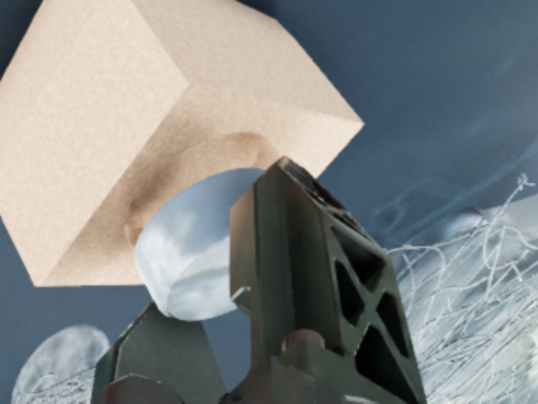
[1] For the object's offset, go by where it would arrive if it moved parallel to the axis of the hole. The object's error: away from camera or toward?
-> Toward the camera.
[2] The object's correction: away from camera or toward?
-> Away from the camera.
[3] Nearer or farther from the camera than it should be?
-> nearer
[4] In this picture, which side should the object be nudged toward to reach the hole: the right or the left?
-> It should be nudged toward the right.
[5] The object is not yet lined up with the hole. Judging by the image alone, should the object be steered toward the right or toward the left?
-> Toward the right
